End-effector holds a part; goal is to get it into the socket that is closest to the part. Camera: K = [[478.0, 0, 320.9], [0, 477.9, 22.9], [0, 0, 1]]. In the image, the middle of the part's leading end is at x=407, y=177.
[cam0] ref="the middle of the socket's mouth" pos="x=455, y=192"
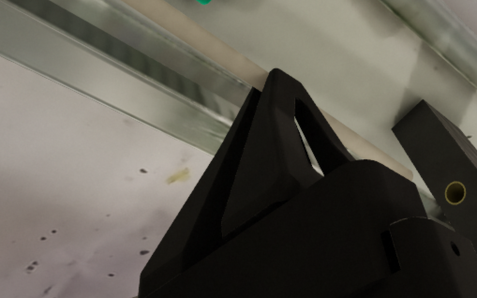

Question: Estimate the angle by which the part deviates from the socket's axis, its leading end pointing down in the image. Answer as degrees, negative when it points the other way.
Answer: 1

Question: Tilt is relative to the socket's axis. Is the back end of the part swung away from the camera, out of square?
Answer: Yes

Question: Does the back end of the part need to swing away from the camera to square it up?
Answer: No

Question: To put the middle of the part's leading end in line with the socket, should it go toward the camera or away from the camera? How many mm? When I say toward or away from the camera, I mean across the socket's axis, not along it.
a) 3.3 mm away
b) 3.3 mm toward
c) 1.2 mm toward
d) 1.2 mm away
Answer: b

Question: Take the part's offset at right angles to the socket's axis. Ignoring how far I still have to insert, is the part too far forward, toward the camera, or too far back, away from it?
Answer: It's too far back.

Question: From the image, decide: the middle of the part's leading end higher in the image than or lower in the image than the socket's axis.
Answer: lower

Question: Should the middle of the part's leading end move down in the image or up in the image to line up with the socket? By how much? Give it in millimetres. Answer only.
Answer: up, 6.2 mm

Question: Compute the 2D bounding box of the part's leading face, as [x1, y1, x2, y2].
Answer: [401, 170, 414, 185]

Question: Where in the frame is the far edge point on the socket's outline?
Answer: x=447, y=188

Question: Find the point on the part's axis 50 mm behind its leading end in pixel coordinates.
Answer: x=335, y=129

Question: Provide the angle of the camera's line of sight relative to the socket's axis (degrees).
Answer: 35°

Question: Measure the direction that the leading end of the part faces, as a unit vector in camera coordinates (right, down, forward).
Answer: [0.67, 0.55, 0.50]

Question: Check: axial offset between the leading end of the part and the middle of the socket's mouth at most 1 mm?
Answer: no

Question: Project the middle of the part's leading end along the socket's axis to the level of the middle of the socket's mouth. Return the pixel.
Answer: x=443, y=200

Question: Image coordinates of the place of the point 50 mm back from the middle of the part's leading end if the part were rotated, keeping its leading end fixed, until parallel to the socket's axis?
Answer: x=336, y=132
